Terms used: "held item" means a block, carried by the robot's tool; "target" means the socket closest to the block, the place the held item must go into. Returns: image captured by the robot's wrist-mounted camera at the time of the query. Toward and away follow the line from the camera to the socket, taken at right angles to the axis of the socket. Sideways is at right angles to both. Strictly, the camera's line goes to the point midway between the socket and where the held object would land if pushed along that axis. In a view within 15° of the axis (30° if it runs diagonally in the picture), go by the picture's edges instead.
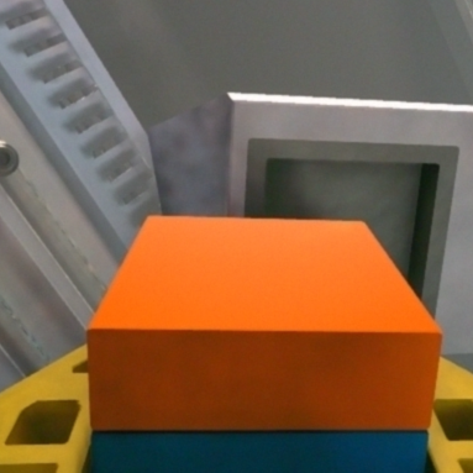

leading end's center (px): (253, 316)
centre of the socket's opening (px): (347, 245)
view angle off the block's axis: 28 degrees
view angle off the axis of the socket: 27 degrees
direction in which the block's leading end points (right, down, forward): [-0.06, -0.24, 0.97]
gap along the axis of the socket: 30 mm
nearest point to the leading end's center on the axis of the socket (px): (377, 284)
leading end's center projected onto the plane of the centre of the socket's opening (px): (243, 271)
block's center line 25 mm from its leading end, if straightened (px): (265, 371)
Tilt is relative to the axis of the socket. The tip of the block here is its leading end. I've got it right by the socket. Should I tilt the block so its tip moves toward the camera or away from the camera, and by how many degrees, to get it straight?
Tip toward the camera, 2°
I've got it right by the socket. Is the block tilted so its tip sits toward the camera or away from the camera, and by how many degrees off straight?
Tip away from the camera, 2°
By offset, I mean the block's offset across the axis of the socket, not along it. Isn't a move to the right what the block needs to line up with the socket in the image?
Yes
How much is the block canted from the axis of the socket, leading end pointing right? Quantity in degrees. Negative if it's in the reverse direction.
+4
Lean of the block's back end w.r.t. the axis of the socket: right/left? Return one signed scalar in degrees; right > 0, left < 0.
-4
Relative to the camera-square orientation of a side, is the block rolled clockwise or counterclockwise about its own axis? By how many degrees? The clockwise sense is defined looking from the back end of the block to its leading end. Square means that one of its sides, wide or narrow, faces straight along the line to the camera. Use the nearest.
5 degrees clockwise
